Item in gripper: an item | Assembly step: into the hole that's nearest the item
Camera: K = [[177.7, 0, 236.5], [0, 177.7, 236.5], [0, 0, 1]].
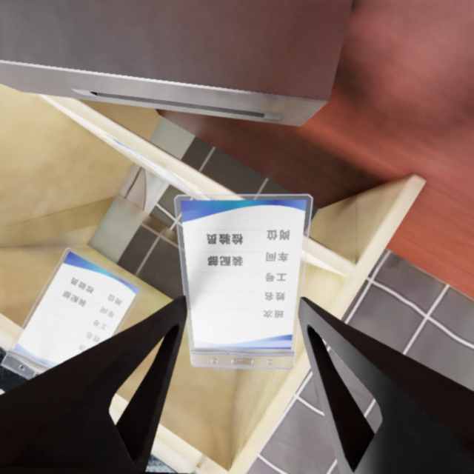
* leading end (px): (242, 194)
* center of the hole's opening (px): (178, 104)
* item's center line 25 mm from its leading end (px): (242, 241)
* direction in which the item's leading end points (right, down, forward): [-0.01, -0.96, -0.29]
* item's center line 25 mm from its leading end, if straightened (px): (237, 240)
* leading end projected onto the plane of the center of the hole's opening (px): (252, 114)
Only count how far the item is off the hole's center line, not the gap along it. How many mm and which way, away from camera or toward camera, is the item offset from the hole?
5.0 mm toward the camera.
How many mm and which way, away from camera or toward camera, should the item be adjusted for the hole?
5.0 mm away from the camera.
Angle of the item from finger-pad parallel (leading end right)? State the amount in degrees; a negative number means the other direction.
-0.2
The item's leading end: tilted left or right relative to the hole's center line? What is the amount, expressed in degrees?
6.7 degrees left
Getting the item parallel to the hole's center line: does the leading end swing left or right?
right
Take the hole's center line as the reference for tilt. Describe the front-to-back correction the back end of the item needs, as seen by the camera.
Leaning away from the camera
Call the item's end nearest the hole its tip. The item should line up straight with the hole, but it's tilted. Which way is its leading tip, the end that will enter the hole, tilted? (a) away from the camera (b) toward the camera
a
